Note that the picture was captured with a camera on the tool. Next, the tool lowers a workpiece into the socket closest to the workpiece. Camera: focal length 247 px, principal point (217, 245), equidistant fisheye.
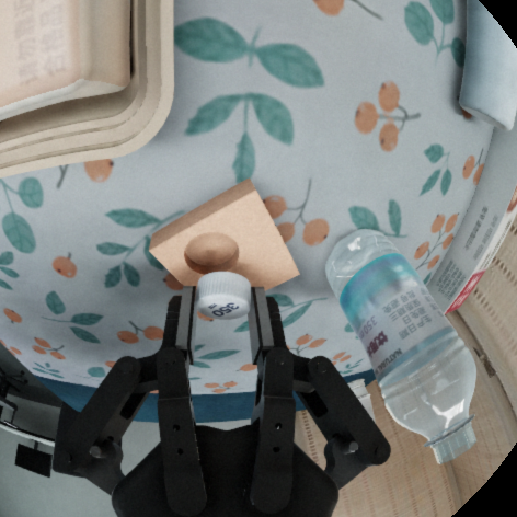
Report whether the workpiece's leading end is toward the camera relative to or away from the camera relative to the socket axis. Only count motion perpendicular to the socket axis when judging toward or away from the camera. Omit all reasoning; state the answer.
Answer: away

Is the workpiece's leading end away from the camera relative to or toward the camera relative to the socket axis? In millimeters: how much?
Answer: 10 mm away

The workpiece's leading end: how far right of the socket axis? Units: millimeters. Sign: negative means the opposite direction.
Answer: +5

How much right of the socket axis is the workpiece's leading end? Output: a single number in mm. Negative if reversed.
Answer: +5

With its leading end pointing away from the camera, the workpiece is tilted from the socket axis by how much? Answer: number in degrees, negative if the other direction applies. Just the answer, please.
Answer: -11

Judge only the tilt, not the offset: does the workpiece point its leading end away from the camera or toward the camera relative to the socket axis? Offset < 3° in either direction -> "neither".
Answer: toward

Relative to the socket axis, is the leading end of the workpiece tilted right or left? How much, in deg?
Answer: 10° right

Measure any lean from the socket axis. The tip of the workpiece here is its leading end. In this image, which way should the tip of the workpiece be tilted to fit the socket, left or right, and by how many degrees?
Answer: Left, 10 degrees

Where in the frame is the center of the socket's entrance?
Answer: (211, 255)

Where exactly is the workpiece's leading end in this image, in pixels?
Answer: (224, 286)

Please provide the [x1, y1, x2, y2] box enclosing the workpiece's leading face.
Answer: [197, 271, 250, 298]

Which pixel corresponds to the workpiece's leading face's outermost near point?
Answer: (221, 271)

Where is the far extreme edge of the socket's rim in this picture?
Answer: (214, 274)

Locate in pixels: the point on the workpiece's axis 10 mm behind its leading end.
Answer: (223, 301)

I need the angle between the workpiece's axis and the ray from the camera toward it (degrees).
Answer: 59

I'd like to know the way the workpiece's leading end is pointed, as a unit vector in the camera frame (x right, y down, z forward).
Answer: [0.07, -0.75, 0.65]

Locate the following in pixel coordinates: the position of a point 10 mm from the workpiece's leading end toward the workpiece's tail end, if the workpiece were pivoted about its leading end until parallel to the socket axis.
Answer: (226, 299)

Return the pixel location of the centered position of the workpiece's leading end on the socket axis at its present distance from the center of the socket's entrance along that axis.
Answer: (213, 274)

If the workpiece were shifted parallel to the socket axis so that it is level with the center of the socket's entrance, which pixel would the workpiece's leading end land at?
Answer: (221, 267)
